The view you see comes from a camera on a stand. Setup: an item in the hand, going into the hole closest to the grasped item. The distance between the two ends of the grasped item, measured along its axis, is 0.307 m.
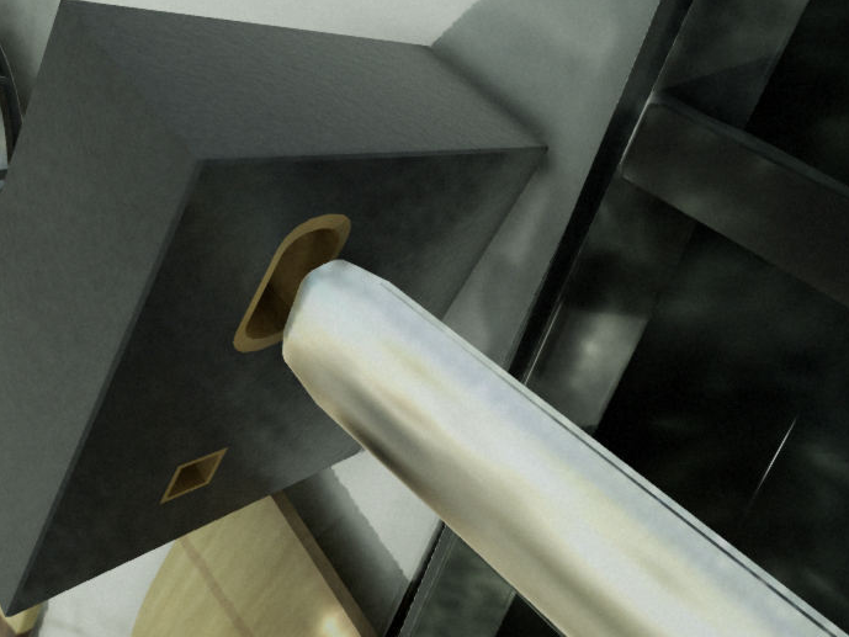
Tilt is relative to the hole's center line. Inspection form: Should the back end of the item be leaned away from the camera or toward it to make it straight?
The back end should be leaned 3° away from the camera.
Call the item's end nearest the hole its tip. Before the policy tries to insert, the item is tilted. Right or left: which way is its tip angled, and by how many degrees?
Left, 9 degrees
